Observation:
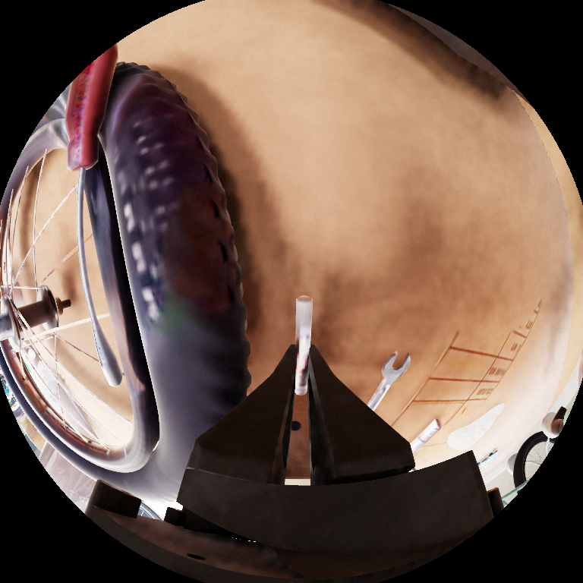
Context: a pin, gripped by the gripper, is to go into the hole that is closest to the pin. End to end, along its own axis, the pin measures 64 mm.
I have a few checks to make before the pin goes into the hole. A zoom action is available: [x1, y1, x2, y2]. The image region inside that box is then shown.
[270, 350, 370, 450]
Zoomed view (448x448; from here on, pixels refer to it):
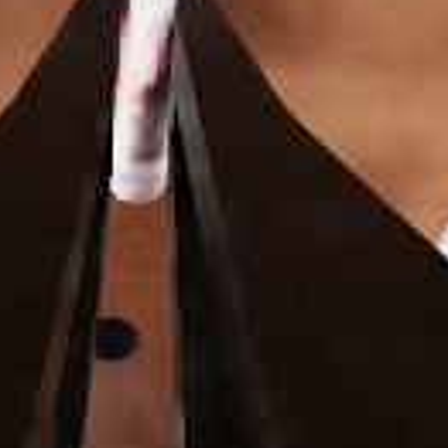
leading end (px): x=137, y=186
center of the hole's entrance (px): x=110, y=338
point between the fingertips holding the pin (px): x=144, y=13
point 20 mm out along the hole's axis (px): x=115, y=257
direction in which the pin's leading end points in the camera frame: [0.00, 0.91, 0.42]
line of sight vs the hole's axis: 35°
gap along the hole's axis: 25.4 mm
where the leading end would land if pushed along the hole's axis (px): x=128, y=295
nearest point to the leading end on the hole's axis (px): x=117, y=232
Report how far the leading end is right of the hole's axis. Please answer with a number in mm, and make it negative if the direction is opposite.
2.2
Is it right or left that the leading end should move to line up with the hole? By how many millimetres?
left, 2.2 mm
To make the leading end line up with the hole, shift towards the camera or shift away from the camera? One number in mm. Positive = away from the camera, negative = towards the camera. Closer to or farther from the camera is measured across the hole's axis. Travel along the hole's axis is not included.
-8.8
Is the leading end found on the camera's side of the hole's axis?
no
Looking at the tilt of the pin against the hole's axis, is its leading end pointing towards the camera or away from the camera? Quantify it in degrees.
away, 6°
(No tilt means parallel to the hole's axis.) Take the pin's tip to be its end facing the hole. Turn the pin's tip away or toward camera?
toward
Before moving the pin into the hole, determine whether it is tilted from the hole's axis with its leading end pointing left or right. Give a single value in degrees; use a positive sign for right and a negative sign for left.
1
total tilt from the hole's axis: 6°
